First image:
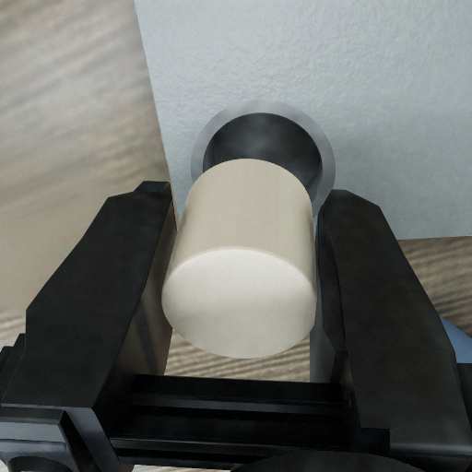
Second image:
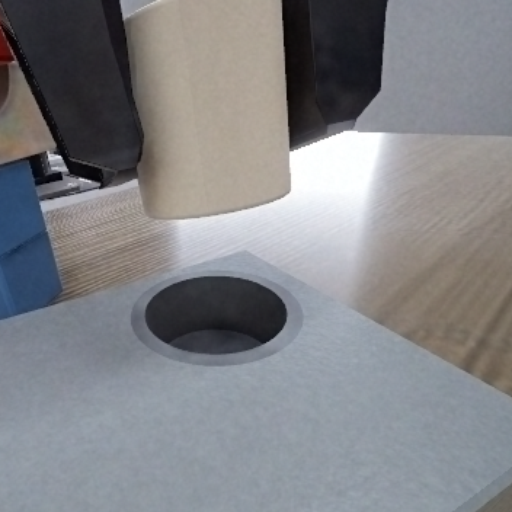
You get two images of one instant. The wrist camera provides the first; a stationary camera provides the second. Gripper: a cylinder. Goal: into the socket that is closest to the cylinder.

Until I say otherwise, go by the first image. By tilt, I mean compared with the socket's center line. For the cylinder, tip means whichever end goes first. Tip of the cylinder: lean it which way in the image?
Right
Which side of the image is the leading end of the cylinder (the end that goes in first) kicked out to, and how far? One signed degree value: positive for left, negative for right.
5°
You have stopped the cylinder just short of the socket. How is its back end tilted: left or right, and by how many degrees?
Right, 5°
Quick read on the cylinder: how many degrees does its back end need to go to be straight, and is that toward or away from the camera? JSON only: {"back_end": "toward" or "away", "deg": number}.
{"back_end": "toward", "deg": 9}
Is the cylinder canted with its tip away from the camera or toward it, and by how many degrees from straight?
Tip toward the camera, 9°
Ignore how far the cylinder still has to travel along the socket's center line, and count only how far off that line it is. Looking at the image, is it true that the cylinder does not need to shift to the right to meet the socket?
No
